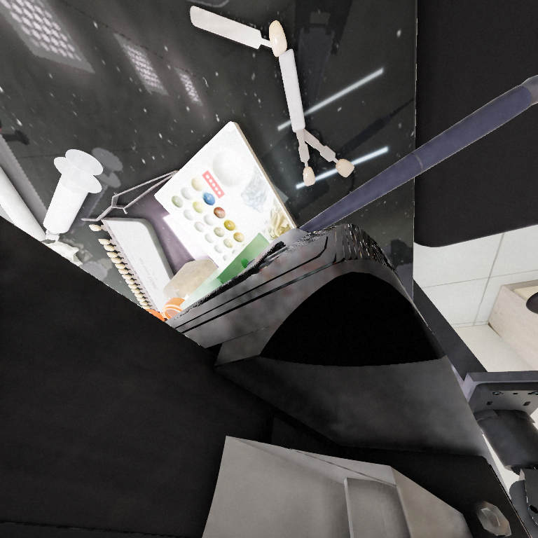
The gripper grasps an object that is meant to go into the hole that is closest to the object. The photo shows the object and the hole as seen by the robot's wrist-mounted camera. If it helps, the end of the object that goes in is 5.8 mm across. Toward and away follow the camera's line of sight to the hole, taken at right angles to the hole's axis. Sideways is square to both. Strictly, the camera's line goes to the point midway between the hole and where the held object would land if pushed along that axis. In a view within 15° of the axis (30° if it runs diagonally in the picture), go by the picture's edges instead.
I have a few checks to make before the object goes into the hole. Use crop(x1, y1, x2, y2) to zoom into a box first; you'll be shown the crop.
crop(200, 240, 300, 340)
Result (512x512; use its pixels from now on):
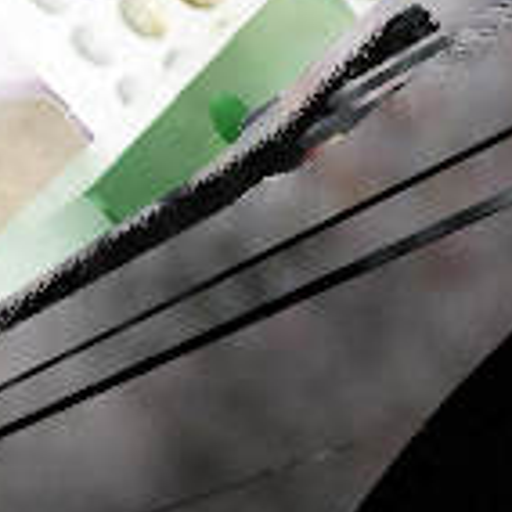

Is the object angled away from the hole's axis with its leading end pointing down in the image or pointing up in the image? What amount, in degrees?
up, 3 degrees

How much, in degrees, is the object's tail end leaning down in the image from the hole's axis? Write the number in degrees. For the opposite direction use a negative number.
+3

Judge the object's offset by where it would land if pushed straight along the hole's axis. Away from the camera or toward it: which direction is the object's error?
Toward the camera.

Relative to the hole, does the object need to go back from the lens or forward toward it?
Back from the lens, 5.0 mm.
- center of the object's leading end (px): (248, 137)
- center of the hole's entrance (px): (237, 124)
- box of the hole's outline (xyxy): [210, 93, 263, 155]
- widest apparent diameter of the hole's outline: 71 px
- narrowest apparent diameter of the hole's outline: 40 px
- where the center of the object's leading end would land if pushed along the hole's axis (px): (229, 150)
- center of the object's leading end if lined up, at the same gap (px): (256, 110)
